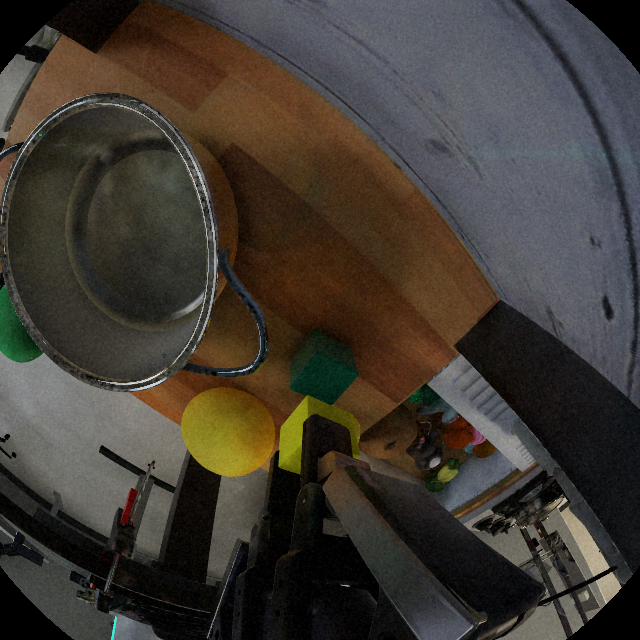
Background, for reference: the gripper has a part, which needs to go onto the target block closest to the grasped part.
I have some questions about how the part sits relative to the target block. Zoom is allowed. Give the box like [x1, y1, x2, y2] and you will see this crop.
[260, 290, 420, 450]
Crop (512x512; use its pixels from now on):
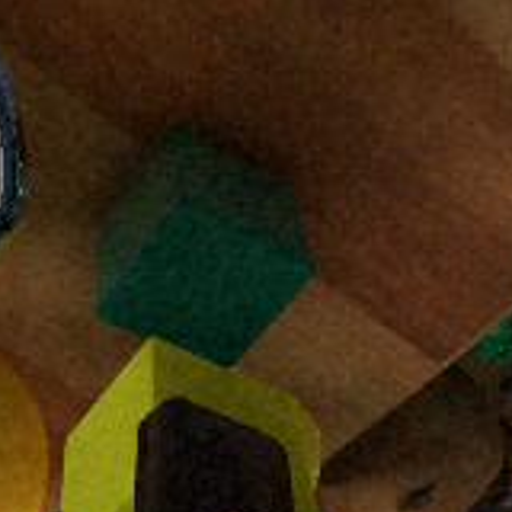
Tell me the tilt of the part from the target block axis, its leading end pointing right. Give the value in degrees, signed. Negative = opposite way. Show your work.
Leading end at (180, 419)
10 mm back along its center line: (182, 462)
If it were straight, that would be at (183, 462)
The difference has a component of 1.6 px left
At about 6.17 px/mm, that's 1.6 / 6.17 = 0.3 mm
Its tail end leans asin(0.3 / 10) = 2° that way, so its leading end points right
Final answer: 2
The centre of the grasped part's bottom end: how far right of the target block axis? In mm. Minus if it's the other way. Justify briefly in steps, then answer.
Leading end at (180, 419), target block at (205, 296)
Gap along the axis ≈ 16.0 mm
Pushed straight on, it lands at (175, 357)
Its miss has a component of 37.0 px left
Scale that way ≈ 5.56 px/mm
Offset = 37.0 / 5.56 = 6.7 mm
Final answer: -6.7
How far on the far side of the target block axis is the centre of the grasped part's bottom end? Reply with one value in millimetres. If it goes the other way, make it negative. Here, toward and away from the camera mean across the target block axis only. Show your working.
Leading end at (180, 419), target block at (205, 296)
Gap along the axis ≈ 16.0 mm
Pushed straight on, it lands at (175, 357)
Its miss has a component of 57.4 px away from the camera
Scale that way ≈ 4.16 px/mm
Offset = 57.4 / 4.16 = 13.8 mm
Final answer: 13.8
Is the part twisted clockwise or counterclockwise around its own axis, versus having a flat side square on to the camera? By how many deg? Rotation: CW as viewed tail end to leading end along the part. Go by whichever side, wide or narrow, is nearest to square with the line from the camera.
clockwise, 34°
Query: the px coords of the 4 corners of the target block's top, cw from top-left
(180, 199), (322, 271), (227, 378), (91, 318)
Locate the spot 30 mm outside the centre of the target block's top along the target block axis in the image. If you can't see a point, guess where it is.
(222, 419)
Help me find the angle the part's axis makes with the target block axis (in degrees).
2°
